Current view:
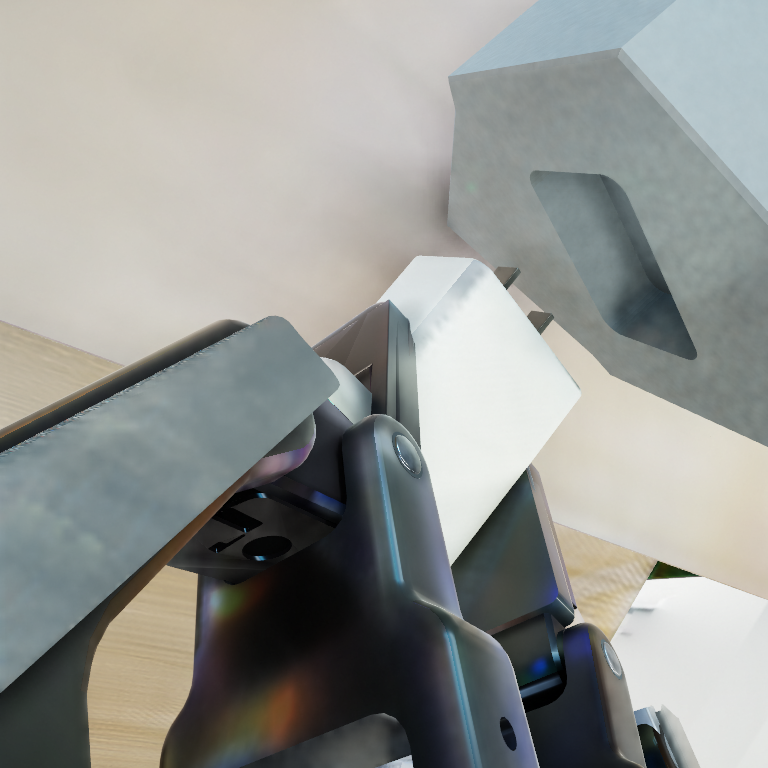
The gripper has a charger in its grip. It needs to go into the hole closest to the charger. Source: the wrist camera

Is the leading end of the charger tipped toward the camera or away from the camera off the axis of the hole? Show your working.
If it were straight, the charger would be seen about 71° from end-on
It's seen about 66° from end-on
Its rear end leans 71 - 66 = 5° toward the camera, so its leading end points away from the camera
Answer: Away
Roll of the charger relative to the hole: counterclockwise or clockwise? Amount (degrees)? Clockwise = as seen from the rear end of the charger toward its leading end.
Counterclockwise, 1 deg
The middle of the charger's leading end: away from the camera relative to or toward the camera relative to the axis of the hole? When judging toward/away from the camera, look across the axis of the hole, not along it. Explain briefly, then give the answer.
Leading end at (526,291), hole at (612,266)
Gap along the axis ≈ 8.5 mm
Pushed straight in, it lands at (558,263)
Its miss has a component of 37.2 px away from the camera
Scale that way ≈ 2.31 px/mm
Offset = 37.2 / 2.31 = 16.1 mm
Answer: Away
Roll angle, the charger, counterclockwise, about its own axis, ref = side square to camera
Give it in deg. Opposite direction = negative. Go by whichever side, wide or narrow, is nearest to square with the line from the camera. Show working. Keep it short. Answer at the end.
Across its leading end, its midline runs from (508,265) to (544,315)
Square to the camera, that would run from (498,269) to (556,313)
So it's rolled about 35° clockwise
Answer: -35
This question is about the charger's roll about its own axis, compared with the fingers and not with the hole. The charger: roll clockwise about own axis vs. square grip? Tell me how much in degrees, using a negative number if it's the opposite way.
+2
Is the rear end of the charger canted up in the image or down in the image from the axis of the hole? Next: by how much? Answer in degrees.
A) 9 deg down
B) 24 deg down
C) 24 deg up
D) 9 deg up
A
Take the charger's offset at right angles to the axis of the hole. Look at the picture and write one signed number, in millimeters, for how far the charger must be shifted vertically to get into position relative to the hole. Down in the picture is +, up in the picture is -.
+7.0 mm
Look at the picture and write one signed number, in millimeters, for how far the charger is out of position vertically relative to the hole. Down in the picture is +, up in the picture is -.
-7.0 mm
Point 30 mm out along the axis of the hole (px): (484,381)
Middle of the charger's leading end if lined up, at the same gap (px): (576,298)
